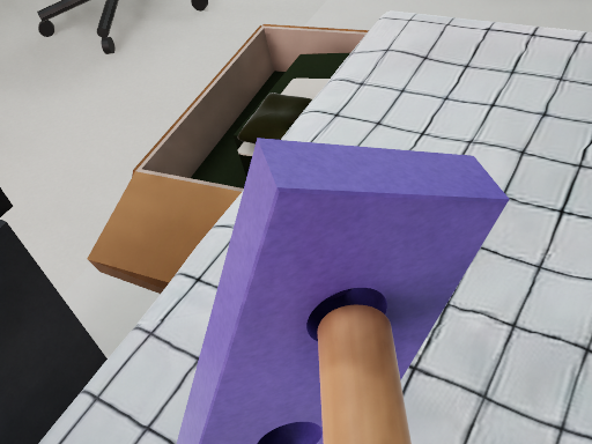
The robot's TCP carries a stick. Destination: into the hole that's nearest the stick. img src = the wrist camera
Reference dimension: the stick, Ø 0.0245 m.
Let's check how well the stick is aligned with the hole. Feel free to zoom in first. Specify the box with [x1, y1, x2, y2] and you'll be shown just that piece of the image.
[260, 224, 480, 444]
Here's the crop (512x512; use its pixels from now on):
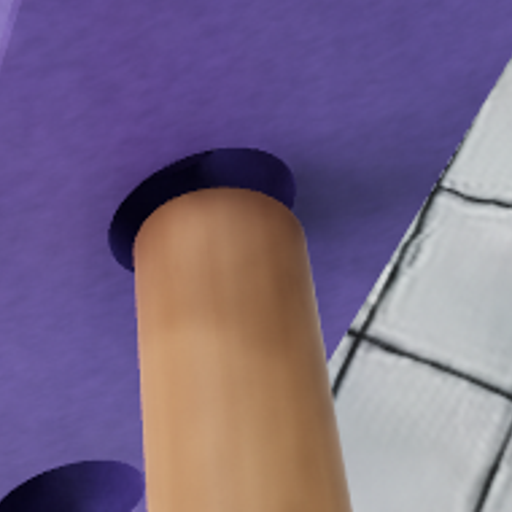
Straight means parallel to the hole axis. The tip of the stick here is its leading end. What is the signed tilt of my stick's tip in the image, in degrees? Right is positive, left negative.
13.1°
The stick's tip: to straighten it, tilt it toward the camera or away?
Toward, by 6.9°.
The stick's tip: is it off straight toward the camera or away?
Away, by 6.9°.
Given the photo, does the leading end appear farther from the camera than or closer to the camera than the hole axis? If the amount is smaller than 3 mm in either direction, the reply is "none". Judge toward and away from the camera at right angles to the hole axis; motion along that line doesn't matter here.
none
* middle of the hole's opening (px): [203, 216]
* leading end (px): [218, 241]
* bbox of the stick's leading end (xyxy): [133, 183, 304, 295]
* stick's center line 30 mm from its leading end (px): [239, 424]
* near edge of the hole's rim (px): [178, 159]
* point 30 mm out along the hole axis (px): [277, 390]
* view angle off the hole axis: 54.6°
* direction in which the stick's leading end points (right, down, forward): [-0.01, -0.64, 0.77]
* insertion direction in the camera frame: [-0.27, -0.65, 0.71]
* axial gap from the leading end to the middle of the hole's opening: 5.2 mm
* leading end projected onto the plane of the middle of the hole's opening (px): [206, 214]
